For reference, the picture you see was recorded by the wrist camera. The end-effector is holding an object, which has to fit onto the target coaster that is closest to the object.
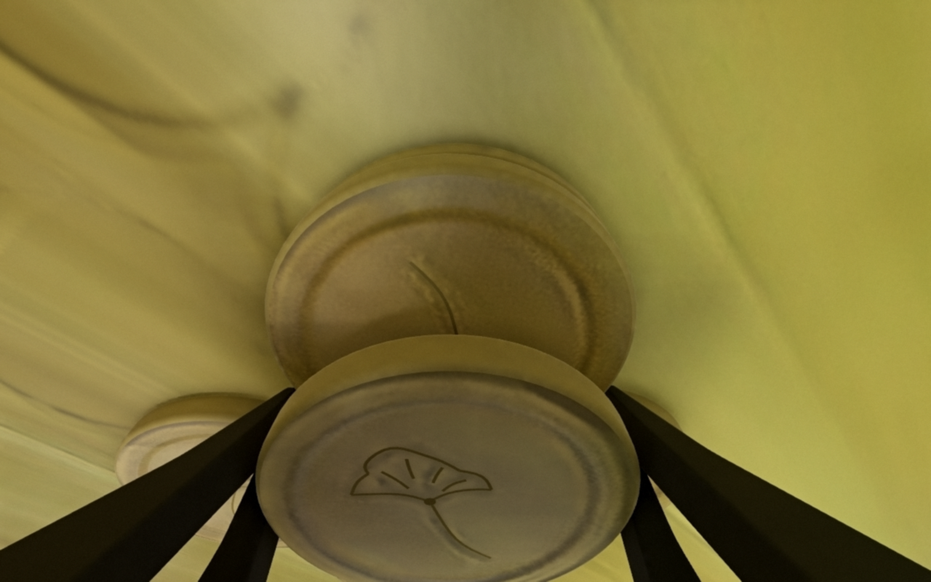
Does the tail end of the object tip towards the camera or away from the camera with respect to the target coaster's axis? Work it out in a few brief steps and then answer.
If it were straight, the object would be seen about 58° from end-on
It's seen about 54° from end-on
Its tail end leans 58 - 54 = 4° towards the camera, so its leading end points away from the camera
So: Towards

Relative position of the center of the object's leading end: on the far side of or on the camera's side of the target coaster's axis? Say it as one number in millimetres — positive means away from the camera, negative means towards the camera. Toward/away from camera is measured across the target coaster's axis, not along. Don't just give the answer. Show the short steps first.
Leading end at [450, 471], target coaster at [452, 349]
Gap along the axis ≈ 12.2 mm
Pushed straight on, it lands at [451, 426]
Its miss has a component of 76.8 px away from the camera
Scale that way ≈ 2.93 px/mm
Offset = 76.8 / 2.93 = 26.2 mm
So: 26.2

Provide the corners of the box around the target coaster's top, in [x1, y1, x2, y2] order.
[266, 167, 638, 458]

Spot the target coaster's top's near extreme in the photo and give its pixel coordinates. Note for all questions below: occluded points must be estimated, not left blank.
[456, 166]

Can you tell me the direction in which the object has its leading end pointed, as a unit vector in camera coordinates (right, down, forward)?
[-0.01, -0.50, 0.86]

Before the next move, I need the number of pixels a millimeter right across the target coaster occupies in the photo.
4.6

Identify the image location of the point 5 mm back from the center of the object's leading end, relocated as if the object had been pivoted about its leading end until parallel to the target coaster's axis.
[450, 493]

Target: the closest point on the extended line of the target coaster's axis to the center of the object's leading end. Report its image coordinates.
[451, 392]
